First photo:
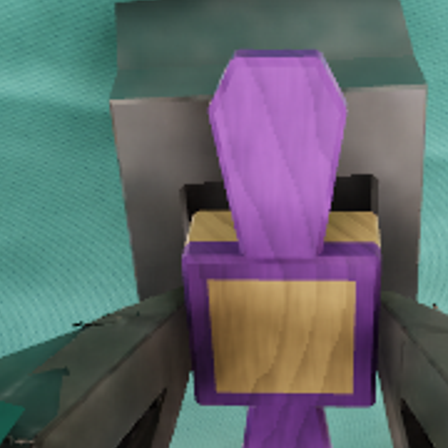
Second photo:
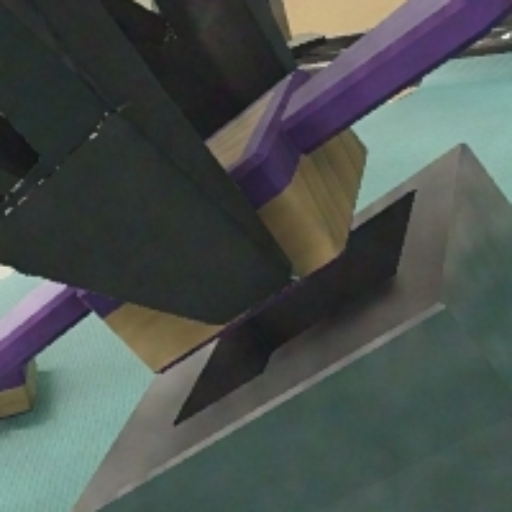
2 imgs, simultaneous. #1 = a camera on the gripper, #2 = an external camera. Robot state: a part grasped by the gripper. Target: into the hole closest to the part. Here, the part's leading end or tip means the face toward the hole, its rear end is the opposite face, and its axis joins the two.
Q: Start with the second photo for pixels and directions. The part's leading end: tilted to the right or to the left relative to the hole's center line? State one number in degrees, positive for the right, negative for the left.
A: 1

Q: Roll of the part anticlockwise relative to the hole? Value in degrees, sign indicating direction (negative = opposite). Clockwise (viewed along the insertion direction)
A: -1

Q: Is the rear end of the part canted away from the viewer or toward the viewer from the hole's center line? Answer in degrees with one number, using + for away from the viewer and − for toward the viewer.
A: -5

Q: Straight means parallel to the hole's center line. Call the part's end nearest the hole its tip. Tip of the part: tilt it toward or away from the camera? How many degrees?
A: Toward, 5°

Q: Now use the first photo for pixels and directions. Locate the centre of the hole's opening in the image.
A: (282, 263)

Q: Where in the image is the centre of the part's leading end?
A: (286, 284)

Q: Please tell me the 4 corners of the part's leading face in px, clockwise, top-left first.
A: (192, 207), (377, 208), (372, 353), (205, 352)

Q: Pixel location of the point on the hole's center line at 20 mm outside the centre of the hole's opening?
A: (287, 327)

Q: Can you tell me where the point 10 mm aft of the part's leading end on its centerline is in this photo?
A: (284, 317)

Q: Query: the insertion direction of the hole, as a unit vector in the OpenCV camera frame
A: [-0.04, -0.53, 0.85]

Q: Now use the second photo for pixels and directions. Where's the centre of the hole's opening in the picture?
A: (299, 302)

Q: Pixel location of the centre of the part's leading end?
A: (268, 262)

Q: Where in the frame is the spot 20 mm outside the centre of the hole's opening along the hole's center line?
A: (204, 188)

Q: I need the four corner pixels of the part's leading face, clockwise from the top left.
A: (210, 264), (373, 151), (349, 259), (154, 381)

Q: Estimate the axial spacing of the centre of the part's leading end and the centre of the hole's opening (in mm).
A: 7

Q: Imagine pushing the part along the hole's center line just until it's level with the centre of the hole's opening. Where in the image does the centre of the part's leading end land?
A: (299, 300)

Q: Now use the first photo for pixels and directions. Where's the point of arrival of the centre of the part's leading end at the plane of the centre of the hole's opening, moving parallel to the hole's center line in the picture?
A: (285, 263)
